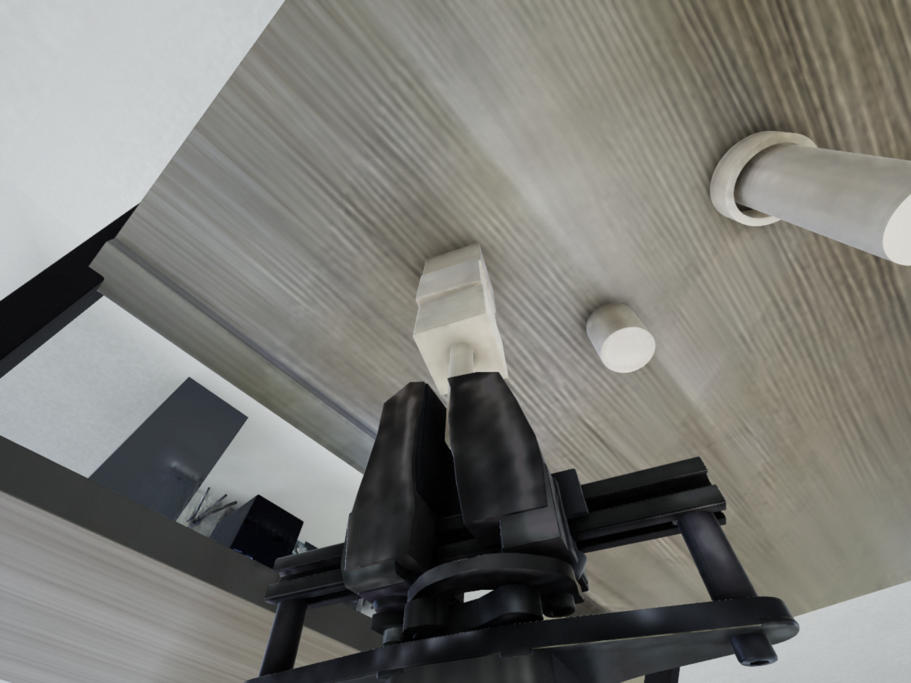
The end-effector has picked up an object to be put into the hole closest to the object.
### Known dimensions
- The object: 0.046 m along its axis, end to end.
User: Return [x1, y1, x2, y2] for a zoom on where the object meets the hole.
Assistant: [420, 290, 520, 390]
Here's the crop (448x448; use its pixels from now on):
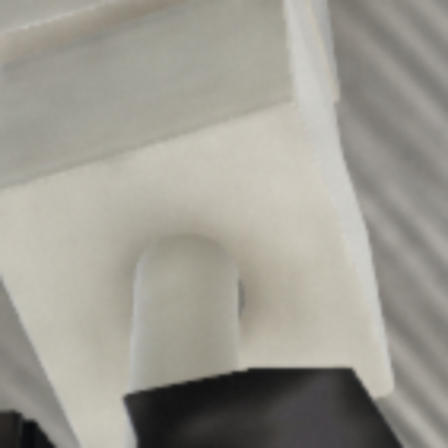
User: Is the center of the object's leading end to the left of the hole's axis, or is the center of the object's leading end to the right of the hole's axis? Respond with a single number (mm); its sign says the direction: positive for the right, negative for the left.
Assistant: -0.1
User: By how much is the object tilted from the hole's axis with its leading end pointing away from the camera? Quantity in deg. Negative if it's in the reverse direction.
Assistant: -1
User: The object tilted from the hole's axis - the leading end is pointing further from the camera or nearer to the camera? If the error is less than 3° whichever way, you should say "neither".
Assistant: neither
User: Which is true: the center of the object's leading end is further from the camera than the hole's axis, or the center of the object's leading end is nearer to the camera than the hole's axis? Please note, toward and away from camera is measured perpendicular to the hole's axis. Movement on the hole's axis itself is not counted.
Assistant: Nearer
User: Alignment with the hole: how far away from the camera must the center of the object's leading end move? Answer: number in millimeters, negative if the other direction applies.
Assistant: 2.9
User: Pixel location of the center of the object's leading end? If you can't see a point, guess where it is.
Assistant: [186, 273]
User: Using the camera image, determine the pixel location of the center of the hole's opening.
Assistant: [188, 297]
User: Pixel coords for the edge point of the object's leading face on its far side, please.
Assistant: [186, 315]
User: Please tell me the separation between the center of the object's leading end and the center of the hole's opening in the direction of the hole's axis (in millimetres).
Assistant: 0.7
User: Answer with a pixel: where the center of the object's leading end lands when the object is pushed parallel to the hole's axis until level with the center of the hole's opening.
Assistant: [186, 269]
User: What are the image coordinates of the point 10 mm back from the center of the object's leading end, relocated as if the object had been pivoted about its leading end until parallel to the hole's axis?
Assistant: [186, 340]
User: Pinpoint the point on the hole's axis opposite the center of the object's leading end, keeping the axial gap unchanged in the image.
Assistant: [188, 302]
